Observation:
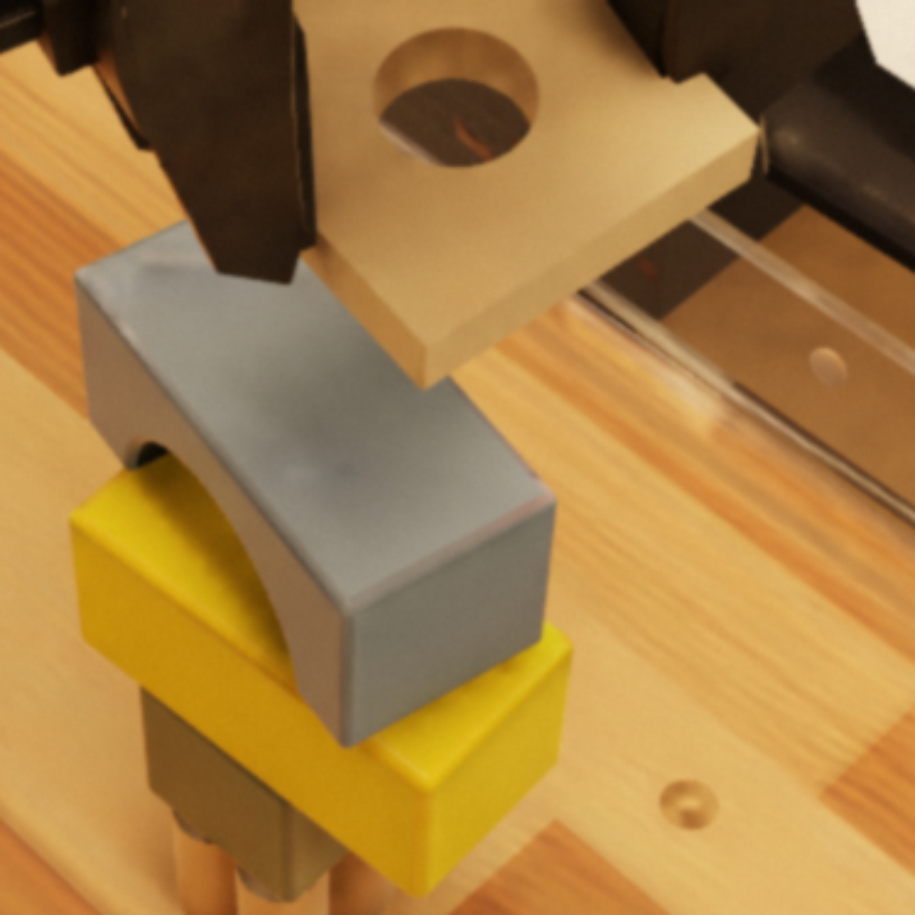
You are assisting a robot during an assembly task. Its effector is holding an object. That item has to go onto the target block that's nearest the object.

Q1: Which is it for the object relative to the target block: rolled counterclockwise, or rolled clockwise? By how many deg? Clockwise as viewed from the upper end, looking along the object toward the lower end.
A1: 4 degrees counterclockwise

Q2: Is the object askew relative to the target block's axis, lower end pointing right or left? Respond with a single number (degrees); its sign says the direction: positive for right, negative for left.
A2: 1

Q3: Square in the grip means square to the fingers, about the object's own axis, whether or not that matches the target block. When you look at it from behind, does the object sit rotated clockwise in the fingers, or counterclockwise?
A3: counterclockwise

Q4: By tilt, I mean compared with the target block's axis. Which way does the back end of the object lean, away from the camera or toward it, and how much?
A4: Toward the camera, 11 degrees.

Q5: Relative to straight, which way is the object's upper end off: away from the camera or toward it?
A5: Its upper end is off toward the camera.

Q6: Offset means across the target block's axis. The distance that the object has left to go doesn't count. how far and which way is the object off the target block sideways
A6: 16 mm right
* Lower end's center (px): [455, 144]
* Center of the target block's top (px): [307, 378]
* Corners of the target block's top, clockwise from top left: [67, 266], [275, 169], [564, 497], [343, 615]
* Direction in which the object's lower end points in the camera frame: [0.01, 0.44, 0.90]
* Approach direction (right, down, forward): [-0.01, 0.60, 0.80]
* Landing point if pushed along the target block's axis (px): [442, 382]
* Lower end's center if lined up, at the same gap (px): [306, 139]
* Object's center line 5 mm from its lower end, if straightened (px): [457, 110]
